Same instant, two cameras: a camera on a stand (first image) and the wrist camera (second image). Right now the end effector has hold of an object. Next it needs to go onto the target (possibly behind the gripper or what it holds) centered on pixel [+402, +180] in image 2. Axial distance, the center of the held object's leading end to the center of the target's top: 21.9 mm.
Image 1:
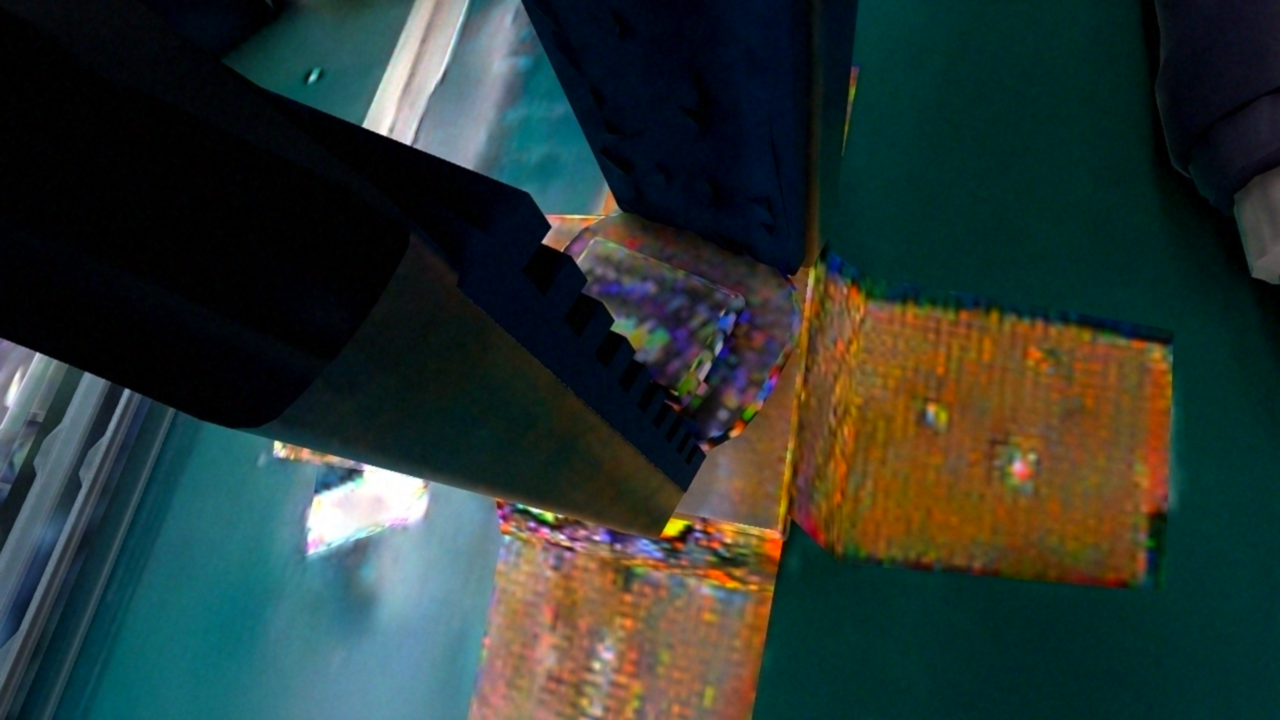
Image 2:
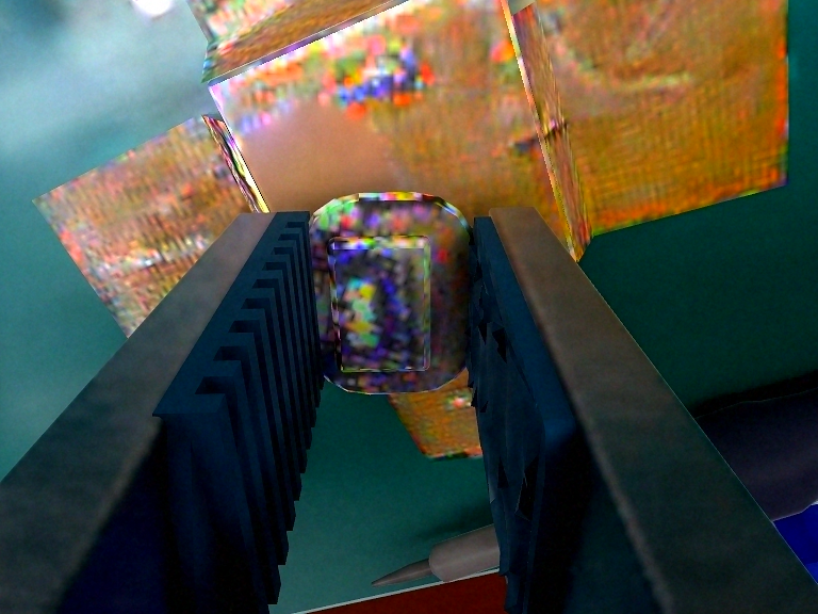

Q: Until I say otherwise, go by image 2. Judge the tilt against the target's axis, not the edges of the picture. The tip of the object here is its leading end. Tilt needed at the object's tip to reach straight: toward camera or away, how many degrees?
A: Toward, 2°

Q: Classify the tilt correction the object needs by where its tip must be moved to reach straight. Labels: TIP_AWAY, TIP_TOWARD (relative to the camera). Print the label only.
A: TIP_TOWARD

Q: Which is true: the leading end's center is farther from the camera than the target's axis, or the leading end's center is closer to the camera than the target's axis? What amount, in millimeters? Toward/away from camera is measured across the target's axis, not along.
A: 9.9 mm farther

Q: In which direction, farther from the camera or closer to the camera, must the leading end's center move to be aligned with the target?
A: closer

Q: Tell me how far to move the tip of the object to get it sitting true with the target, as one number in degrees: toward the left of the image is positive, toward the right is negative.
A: -3°

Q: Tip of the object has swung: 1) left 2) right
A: 1
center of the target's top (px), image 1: (636, 349)
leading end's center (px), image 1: (652, 322)
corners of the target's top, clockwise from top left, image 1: (528, 210), (825, 215), (787, 544), (452, 479)
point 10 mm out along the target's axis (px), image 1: (614, 323)
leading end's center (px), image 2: (389, 299)
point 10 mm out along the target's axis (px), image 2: (398, 199)
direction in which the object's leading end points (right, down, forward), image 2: [-0.01, -0.44, 0.90]
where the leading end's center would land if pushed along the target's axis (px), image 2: (399, 239)
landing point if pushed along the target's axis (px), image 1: (692, 382)

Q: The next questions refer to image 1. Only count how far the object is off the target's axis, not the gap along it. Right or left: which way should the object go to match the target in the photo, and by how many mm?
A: Left, 8.2 mm

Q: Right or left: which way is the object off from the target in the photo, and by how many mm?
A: Right, 8.2 mm
